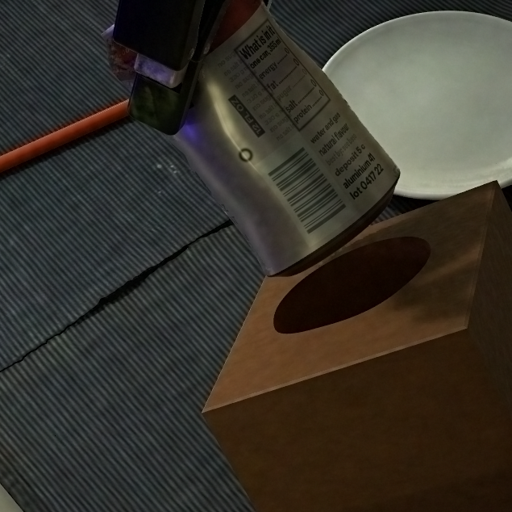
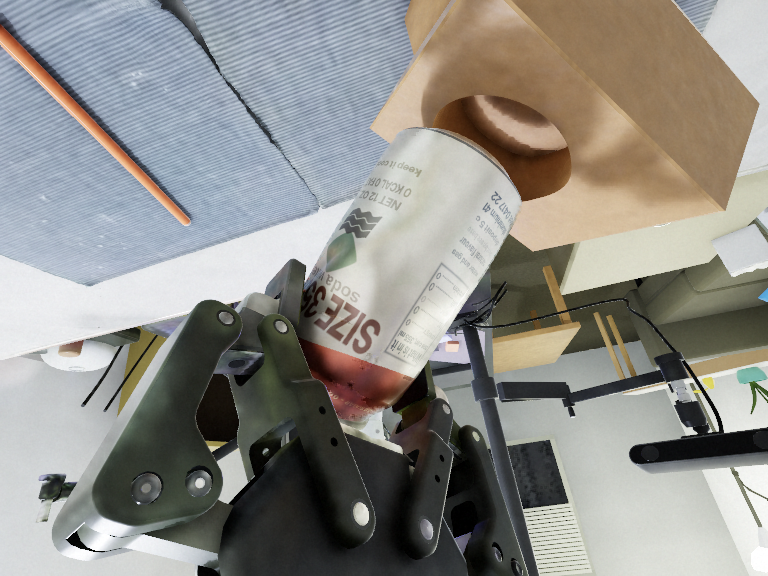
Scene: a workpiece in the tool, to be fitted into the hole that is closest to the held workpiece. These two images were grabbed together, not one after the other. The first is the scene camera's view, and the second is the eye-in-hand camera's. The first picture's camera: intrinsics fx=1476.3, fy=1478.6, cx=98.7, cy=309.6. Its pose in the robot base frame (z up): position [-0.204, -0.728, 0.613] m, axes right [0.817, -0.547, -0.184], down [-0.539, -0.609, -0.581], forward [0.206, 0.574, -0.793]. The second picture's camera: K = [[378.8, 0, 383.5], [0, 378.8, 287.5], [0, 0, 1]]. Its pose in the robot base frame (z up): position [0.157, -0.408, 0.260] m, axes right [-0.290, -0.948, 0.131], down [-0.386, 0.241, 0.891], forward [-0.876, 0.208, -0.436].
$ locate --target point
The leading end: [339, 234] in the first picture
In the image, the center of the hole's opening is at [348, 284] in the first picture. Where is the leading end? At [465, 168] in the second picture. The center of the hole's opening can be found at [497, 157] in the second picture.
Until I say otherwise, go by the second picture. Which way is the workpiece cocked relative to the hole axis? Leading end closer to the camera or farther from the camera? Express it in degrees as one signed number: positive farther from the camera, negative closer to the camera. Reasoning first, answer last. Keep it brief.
If it were straight, the workpiece would be seen about 56° from end-on
It's seen about 68° from end-on
Its tail end leans 68 - 56 = 12° farther from the camera, so its leading end points closer to the camera
=> -12
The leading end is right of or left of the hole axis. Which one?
Left
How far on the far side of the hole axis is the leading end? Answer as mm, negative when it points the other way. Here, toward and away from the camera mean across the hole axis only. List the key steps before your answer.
The second picture: leading end at [465, 168], hole at [497, 157]
The first picture: leading end at [339, 234], hole at [348, 284]
Let g be the gap along the axis, d the offset away from the second picture's camera, and s the offset to the right in the second picture
s ≈ -10.7 mm
In the second picture it looks 9.9 mm out along the axis: 0.8 g + 0.6 d + 0.02 s = 9.9
In the first picture it looks 5.7 mm across the axis (right is positive): -1.0 d + 0.01 s = 5.7
Solving: g = 17.0 mm, d = -5.8 mm
=> -5.8
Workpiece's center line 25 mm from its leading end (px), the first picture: [301, 186]
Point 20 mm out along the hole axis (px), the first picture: [327, 242]
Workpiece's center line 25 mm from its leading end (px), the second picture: [435, 213]
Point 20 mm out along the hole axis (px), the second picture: [480, 190]
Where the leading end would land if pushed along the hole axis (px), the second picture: [480, 140]
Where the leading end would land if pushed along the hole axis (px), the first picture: [356, 269]
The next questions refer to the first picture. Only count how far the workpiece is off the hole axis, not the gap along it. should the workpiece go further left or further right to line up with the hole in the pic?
further left
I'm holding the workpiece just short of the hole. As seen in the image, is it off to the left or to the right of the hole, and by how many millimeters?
To the right, 5.6 mm
